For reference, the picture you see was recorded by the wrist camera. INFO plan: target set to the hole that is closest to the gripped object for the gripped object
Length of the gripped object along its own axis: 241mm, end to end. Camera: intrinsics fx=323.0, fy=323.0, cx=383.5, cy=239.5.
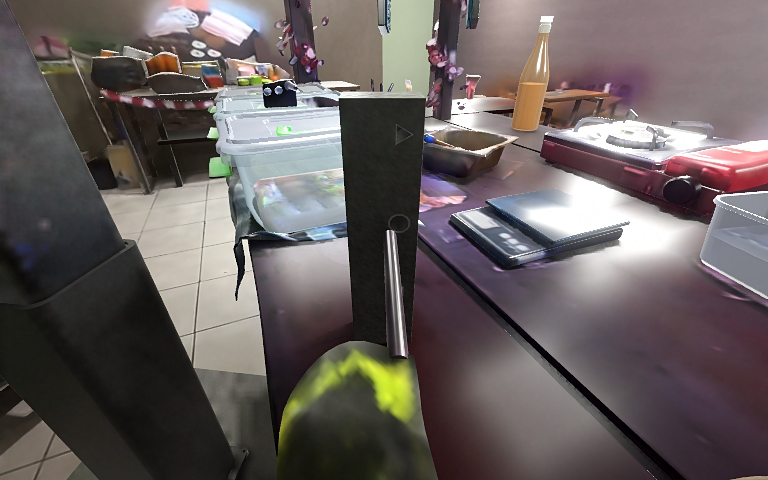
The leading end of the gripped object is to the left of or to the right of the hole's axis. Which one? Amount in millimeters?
7.0 mm left
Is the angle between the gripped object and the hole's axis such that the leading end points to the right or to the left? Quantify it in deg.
1° left
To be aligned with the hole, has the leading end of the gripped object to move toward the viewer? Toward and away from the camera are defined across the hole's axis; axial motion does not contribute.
No
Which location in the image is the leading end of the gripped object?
[389, 235]
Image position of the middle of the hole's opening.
[399, 223]
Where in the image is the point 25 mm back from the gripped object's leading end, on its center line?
[392, 258]
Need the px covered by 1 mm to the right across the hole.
1.5
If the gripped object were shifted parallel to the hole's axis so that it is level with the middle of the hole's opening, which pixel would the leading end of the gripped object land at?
[388, 221]
